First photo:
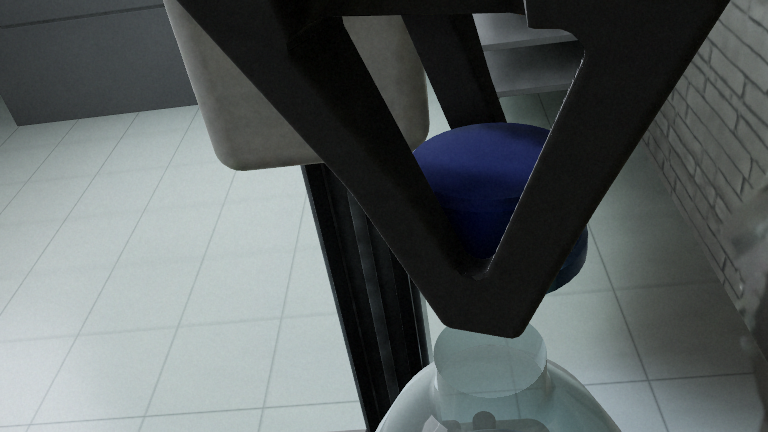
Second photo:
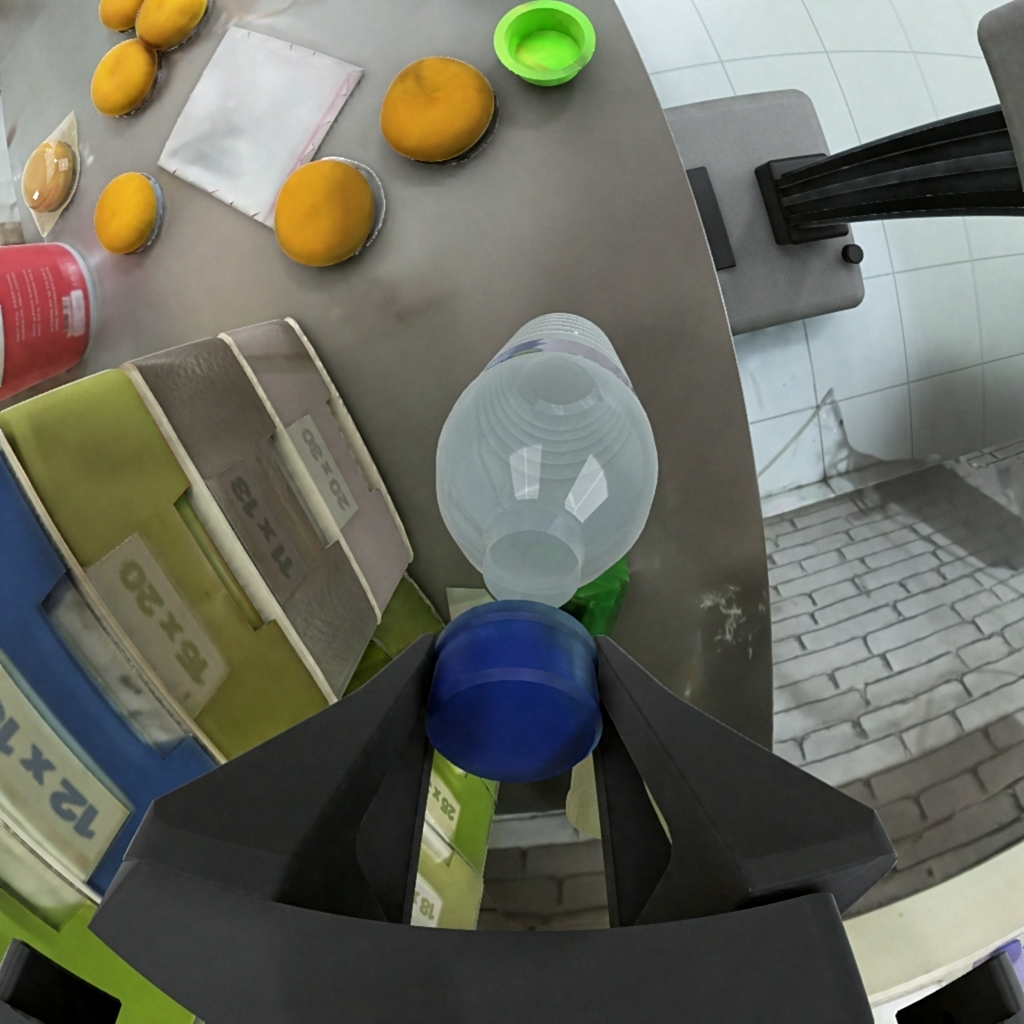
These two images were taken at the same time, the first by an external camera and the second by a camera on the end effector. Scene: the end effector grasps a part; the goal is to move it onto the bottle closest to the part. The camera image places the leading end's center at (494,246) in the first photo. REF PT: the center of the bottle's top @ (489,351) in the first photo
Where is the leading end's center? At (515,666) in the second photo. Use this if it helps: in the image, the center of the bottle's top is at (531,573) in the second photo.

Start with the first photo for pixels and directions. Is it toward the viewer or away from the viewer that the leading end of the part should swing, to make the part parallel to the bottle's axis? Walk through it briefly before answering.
Leading end at (494,246)
20 mm back along its center line: (491,157)
If it were straight, that would be at (490,161)
The difference has a component of 5.0 px away from the viewer
At about 2.94 px/mm, that's 5.0 / 2.94 = 1.7 mm
Its rear end leans asin(1.7 / 20) = 5° that way, so its leading end points toward the viewer
Final answer: away
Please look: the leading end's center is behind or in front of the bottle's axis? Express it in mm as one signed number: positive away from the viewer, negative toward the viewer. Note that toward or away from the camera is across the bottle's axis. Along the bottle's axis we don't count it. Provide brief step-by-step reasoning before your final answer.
The first photo: leading end at (494,246), bottle at (489,351)
The second photo: leading end at (515,666), bottle at (531,573)
Let g be the gap along the axis, d the offset away from the first photo's camera, and s the offset to the right in the first photo
s ≈ 2.3 mm
In the first photo it looks 20.5 mm out along the axis: 0.66 g + 0.75 d - 0.01 s = 20.5
In the second photo it looks 20.2 mm out along the axis: 0.55 g - 0.3 d + 0.78 s = 20.2
Solving: g = 32.7 mm, d = -1.4 mm
Final answer: -1.4
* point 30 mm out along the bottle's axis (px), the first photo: (483,253)
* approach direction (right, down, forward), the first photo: [0.14, 0.79, 0.59]
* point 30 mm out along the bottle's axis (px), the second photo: (520,649)
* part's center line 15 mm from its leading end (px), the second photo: (513,717)
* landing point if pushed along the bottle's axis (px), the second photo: (528,581)
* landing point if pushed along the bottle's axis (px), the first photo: (499,355)
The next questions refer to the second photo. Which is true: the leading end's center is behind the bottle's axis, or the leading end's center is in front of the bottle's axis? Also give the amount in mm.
behind, 2.6 mm
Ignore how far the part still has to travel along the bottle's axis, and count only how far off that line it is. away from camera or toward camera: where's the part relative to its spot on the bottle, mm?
away from camera, 2.6 mm
